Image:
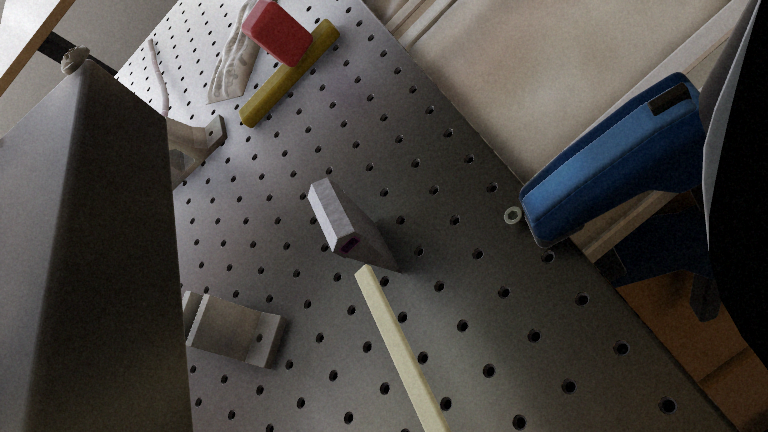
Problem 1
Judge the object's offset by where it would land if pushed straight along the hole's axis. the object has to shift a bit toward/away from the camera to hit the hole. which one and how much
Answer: away, 5 mm
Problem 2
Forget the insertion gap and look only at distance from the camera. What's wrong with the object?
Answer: Too close to the camera.
